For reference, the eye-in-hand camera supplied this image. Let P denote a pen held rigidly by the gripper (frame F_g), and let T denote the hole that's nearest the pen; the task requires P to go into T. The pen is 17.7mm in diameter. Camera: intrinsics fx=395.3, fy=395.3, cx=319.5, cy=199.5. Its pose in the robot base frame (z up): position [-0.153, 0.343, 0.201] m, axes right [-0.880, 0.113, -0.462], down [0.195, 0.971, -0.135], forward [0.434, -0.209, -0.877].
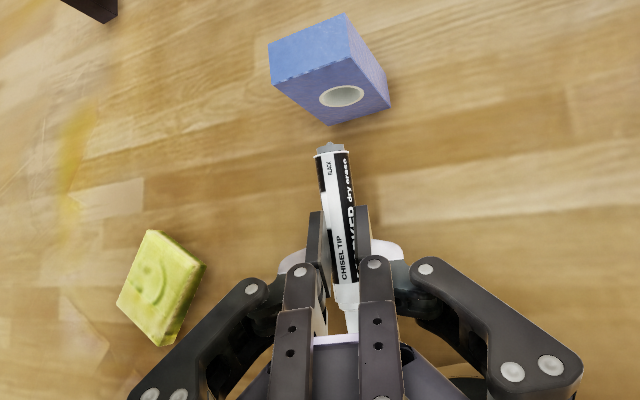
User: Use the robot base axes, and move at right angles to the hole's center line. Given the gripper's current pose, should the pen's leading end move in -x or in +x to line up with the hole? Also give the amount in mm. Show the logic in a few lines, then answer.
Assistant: Move right ≈ 8.9 mm, along [-0.92, 0.00, -0.38]
Move away from the camera ≈ -3.6 mm, along [0.38, 0.00, -0.92]
x: 8.9 × -0.92 + -3.6 × 0.38 = -9.6 mm
So: -x, 9.6 mm

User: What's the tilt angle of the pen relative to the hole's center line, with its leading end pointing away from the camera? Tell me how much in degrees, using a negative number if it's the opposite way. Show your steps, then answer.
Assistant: If it were straight, the pen would be seen about 70° from end-on
It's seen about 80° from end-on
Its back end leans 80 - 70 = 10° away from the camera, so its leading end points towards the camera
So: -10

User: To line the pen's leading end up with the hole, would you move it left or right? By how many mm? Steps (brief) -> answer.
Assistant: Leading end at [329, 141], hole at [341, 96]
Gap along the axis ≈ 21.2 mm
Pushed straight in, it lands at [324, 102]
Its miss has a component of 17.8 px left
Scale that way ≈ 1.99 px/mm
Offset = 17.8 / 1.99 = 8.9 mm
So: right, 8.9 mm

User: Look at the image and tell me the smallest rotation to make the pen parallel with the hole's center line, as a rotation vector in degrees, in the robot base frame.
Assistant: [10, 0, 3]

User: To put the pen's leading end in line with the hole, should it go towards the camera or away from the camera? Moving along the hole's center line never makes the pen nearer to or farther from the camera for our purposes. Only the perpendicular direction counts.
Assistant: towards

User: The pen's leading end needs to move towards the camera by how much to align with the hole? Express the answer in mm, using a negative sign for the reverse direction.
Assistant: 3.6

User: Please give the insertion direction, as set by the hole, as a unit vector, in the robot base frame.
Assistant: [0.00, -1.00, 0.00]
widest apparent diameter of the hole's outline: 38 px
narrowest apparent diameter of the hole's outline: 17 px
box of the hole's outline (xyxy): [322, 87, 360, 105]
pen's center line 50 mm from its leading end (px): [343, 241]
